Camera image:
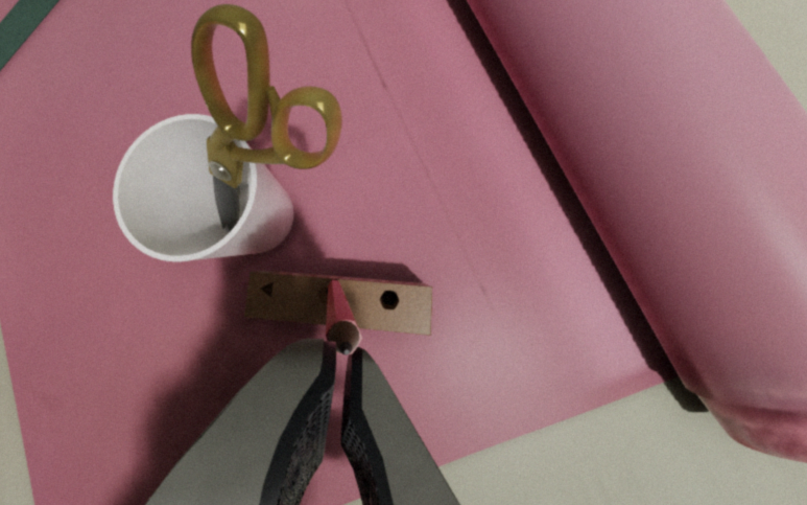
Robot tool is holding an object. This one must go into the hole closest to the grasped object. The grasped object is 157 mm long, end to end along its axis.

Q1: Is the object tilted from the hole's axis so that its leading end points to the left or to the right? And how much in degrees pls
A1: 10° left
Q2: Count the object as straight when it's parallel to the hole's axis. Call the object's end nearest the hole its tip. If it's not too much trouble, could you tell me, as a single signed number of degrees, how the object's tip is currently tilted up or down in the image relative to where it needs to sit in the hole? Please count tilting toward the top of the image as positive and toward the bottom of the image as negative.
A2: +2°
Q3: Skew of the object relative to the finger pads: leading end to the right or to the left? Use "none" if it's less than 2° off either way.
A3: none
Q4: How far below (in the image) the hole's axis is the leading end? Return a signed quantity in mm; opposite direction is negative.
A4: -5.7
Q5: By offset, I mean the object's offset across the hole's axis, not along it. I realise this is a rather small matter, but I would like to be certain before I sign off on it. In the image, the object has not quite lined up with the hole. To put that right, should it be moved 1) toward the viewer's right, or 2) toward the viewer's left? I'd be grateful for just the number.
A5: 2
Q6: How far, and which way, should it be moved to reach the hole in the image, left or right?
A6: 5.2 mm left
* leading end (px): (334, 286)
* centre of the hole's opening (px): (327, 294)
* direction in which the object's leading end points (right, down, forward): [-0.07, 0.14, 0.99]
